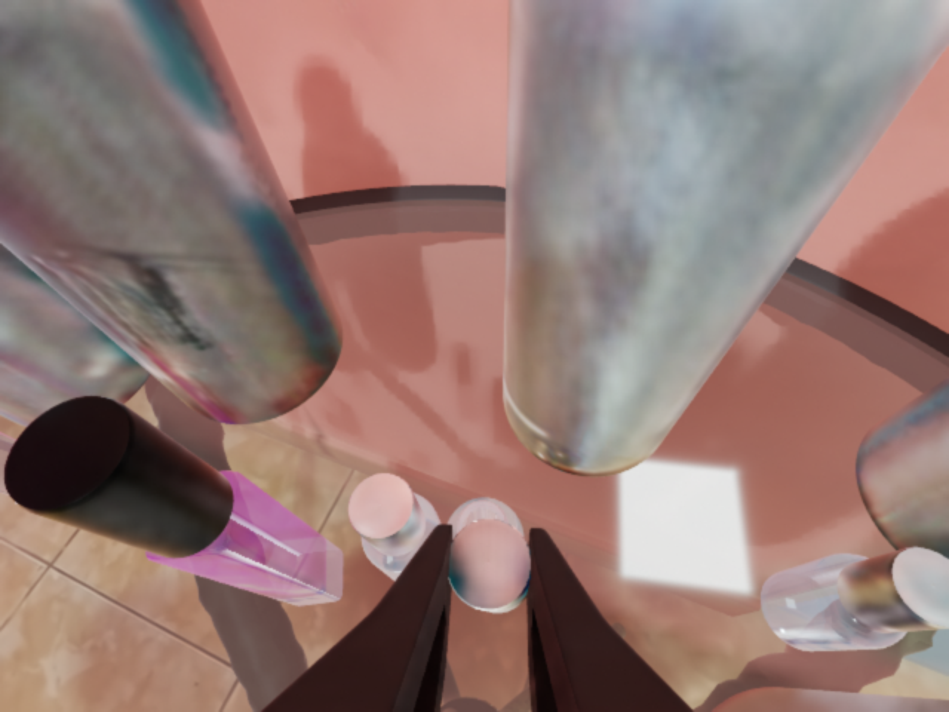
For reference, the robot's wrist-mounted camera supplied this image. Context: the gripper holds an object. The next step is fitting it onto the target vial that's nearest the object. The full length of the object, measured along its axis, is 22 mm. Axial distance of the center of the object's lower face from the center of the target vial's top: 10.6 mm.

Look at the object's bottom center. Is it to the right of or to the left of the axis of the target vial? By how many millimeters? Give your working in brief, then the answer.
Bottom at [497, 573], target vial at [482, 523]
Gap along the axis ≈ 10.6 mm
Pushed straight on, it lands at [497, 579]
Its miss has a component of 14.2 px to the right
Scale that way ≈ 3.92 px/mm
Offset = 14.2 / 3.92 = 3.6 mm
Final answer: right, 3.6 mm
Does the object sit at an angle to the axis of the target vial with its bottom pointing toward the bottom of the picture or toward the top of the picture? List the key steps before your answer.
Bottom at [497, 573]
20 mm back along its center line: [489, 563]
If it were straight, that would be at [496, 557]
The difference has a component of 5.6 px toward the bottom of the picture
At about 5.4 px/mm, that's 5.6 / 5.4 = 1.0 mm
Its back end leans asin(1.0 / 20) = 3° that way, so its bottom points toward the top of the picture
Final answer: up
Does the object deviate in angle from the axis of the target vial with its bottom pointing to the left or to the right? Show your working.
Bottom at [497, 573]
20 mm back along its center line: [489, 563]
If it were straight, that would be at [496, 557]
The difference has a component of 7.3 px to the left
At about 5.08 px/mm, that's 7.3 / 5.08 = 1.4 mm
Its back end leans asin(1.4 / 20) = 4° that way, so its bottom points to the right
Final answer: right
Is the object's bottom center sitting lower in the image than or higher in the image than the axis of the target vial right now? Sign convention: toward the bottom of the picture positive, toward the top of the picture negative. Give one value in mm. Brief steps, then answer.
Bottom at [497, 573], target vial at [482, 523]
Gap along the axis ≈ 10.6 mm
Pushed straight on, it lands at [497, 579]
Its miss has a component of 55.9 px toward the bottom of the picture
Scale that way ≈ 4.13 px/mm
Offset = 55.9 / 4.13 = 13.5 mm
Final answer: 13.5
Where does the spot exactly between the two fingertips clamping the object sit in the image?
[490, 549]
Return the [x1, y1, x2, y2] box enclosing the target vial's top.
[458, 499, 505, 548]
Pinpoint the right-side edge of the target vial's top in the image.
[505, 523]
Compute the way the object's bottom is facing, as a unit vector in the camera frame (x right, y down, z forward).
[0.11, 0.46, 0.88]
